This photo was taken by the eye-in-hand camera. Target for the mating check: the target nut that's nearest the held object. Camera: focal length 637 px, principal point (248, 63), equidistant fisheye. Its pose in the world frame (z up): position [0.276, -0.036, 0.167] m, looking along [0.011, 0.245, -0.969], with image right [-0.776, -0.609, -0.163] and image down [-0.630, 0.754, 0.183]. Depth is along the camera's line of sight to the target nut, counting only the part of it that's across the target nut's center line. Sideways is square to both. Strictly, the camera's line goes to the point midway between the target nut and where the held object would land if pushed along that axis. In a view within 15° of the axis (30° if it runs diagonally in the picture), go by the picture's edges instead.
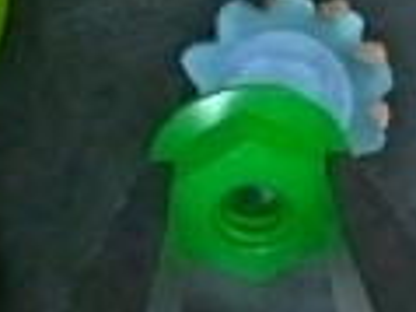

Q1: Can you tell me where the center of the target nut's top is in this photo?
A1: (276, 112)
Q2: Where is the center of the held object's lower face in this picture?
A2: (250, 172)
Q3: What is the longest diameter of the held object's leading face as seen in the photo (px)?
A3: 202 px
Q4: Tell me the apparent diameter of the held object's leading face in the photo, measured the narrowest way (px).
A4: 164 px
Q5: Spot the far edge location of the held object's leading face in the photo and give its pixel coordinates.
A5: (212, 242)
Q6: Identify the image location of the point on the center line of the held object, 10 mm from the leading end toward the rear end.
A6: (253, 209)
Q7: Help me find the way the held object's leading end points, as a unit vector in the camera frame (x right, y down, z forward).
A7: [-0.03, -0.44, 0.90]
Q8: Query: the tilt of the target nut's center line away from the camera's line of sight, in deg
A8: 17°
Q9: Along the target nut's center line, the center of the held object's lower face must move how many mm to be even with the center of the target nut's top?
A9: Hard to tell at this size: roughly 31 to 46 mm. A closer look would help.
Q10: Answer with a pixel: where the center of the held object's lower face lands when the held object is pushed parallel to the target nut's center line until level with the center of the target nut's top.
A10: (277, 114)
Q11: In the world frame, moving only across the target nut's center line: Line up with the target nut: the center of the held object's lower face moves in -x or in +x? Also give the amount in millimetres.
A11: +x, 0.5 mm
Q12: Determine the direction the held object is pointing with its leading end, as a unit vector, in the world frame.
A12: [0.31, -0.09, -0.95]
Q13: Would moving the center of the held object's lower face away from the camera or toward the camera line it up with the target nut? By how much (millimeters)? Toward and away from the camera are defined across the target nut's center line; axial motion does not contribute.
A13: toward, 0.4 mm
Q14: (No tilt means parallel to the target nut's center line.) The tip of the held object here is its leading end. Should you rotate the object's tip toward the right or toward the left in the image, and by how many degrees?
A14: Toward the right, 16°
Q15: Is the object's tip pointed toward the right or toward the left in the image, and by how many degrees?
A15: Toward the left, 16°
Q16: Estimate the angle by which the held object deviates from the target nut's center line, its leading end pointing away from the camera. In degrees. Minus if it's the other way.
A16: -10
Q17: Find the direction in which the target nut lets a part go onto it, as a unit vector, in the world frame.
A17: [0.00, 0.00, -1.00]
